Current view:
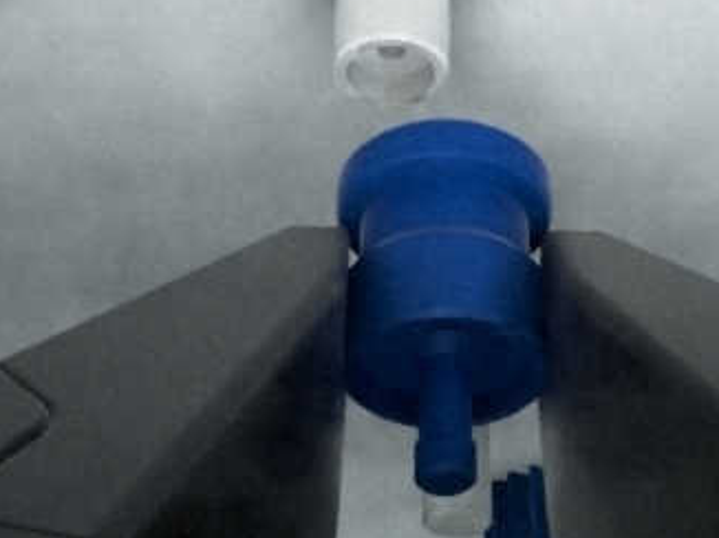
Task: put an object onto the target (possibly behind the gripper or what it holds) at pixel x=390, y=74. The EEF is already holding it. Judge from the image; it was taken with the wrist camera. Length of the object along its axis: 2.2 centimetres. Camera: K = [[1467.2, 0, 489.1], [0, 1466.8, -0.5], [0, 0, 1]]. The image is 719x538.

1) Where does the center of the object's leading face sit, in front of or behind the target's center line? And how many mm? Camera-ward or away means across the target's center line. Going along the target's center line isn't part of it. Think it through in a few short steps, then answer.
Leading end at (444, 185), target at (390, 74)
Gap along the axis ≈ 7.7 mm
Pushed straight on, it lands at (444, 95)
Its miss has a component of 20.8 px away from the viewer
Scale that way ≈ 8.64 px/mm
Offset = 20.8 / 8.64 = 2.4 mm
So: behind, 2.4 mm
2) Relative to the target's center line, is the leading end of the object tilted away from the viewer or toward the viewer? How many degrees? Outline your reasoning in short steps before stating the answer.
Leading end at (444, 185)
20 mm back along its center line: (445, 450)
If it were straight, that would be at (445, 464)
The difference has a component of 12.7 px toward the viewer
At about 7.22 px/mm, that's 12.7 / 7.22 = 1.8 mm
Its rear end leans asin(1.8 / 20) = 5° that way, so its leading end points away from the viewer
So: away, 5°
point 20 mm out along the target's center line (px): (383, 328)
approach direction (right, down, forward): [-0.02, -0.75, 0.66]
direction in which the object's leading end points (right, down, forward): [-0.02, -0.69, 0.72]
